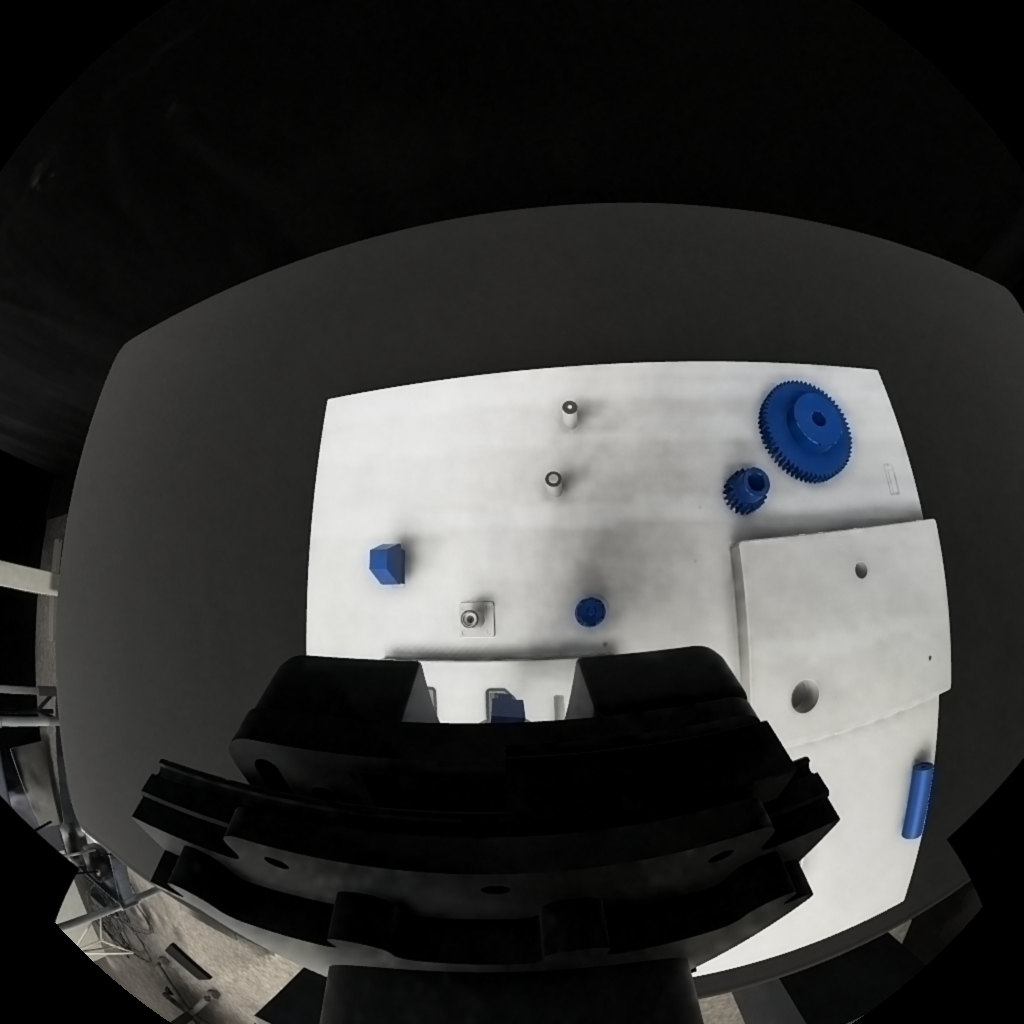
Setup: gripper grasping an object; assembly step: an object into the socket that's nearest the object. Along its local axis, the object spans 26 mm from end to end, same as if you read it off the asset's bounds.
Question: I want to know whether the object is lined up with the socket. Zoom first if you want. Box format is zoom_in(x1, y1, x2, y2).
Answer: zoom_in(460, 650, 560, 750)
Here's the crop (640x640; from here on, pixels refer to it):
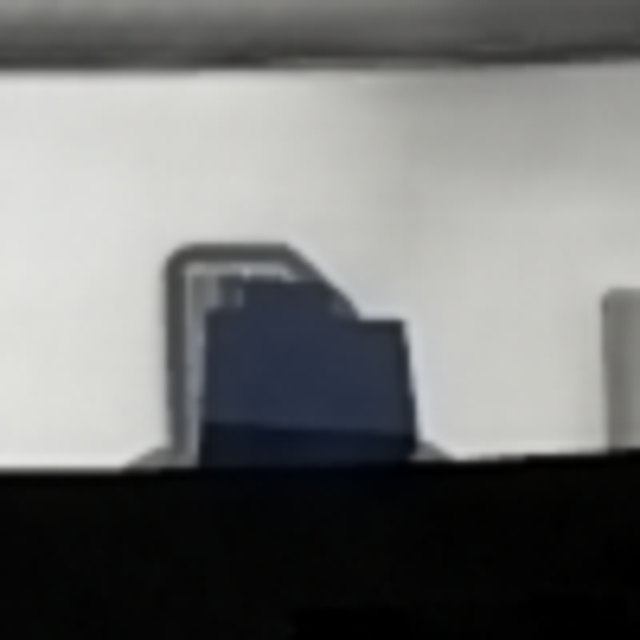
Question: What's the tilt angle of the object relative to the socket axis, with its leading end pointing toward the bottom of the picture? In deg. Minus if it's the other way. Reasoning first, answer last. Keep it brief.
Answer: Leading end at (291, 392)
10 mm back along its center line: (293, 461)
If it were straight, that would be at (267, 423)
The difference has a component of 38.7 px toward the bottom of the picture
At about 15.3 px/mm, that's 38.7 / 15.3 = 2.5 mm
Its rear end leans asin(2.5 / 10) = 14° that way, so its leading end points toward the top of the picture
So: -14
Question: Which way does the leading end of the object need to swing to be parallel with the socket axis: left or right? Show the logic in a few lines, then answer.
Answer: Leading end at (291, 392)
10 mm back along its center line: (293, 461)
If it were straight, that would be at (267, 423)
The difference has a component of 25.2 px right
At about 16.14 px/mm, that's 25.2 / 16.14 = 1.6 mm
Its rear end leans asin(1.6 / 10) = 9° that way, so its leading end points left
So: right
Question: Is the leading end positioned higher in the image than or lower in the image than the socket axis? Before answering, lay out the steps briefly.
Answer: Leading end at (291, 392), socket at (257, 395)
Gap along the axis ≈ 22.6 mm
Pushed straight in, it lands at (337, 333)
Its miss has a component of 64.2 px toward the top of the picture
Scale that way ≈ 12.98 px/mm
Offset = 64.2 / 12.98 = 4.9 mm
So: higher
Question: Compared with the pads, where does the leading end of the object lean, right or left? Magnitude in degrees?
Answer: 0 degrees
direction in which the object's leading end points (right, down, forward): [-0.03, 0.01, 1.00]
